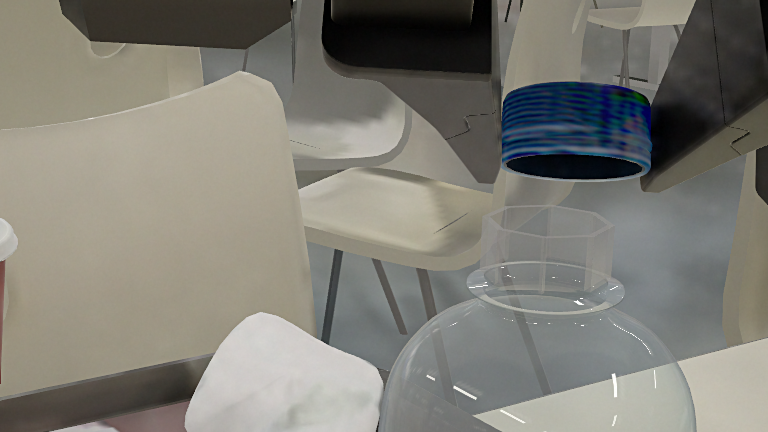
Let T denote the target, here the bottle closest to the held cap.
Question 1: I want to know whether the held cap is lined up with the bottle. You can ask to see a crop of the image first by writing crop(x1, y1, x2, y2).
crop(460, 70, 740, 350)
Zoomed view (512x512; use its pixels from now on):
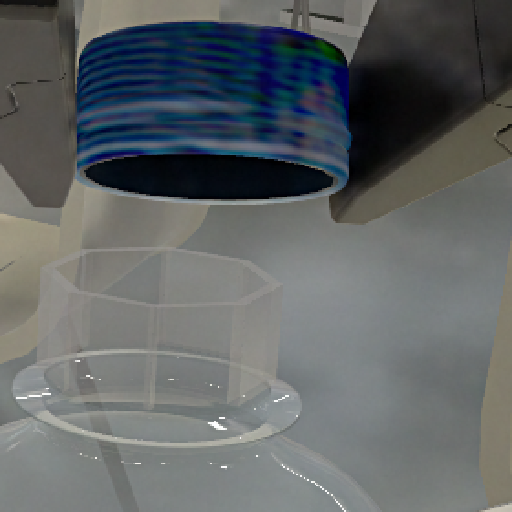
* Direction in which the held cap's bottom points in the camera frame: [-0.06, 0.99, -0.14]
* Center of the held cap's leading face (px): (208, 180)
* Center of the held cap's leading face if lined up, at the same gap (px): (166, 196)
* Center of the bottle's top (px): (161, 275)
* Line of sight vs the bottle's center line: 75 deg
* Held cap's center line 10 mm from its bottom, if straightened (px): (213, 96)
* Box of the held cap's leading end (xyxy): [70, 153, 348, 205]

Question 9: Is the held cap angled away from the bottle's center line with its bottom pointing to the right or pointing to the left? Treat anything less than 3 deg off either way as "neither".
neither

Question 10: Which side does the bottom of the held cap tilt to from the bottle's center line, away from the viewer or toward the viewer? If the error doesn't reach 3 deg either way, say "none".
Toward

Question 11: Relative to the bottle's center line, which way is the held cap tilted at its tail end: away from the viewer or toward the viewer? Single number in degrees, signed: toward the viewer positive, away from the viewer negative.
-23
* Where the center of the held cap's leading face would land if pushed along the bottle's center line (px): (202, 257)
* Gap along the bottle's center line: 9.4 mm

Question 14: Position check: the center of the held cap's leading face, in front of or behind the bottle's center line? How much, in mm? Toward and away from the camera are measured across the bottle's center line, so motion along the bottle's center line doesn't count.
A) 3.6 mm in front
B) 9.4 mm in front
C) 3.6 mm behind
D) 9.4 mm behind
D

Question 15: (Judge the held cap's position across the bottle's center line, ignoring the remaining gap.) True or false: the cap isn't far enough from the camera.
False
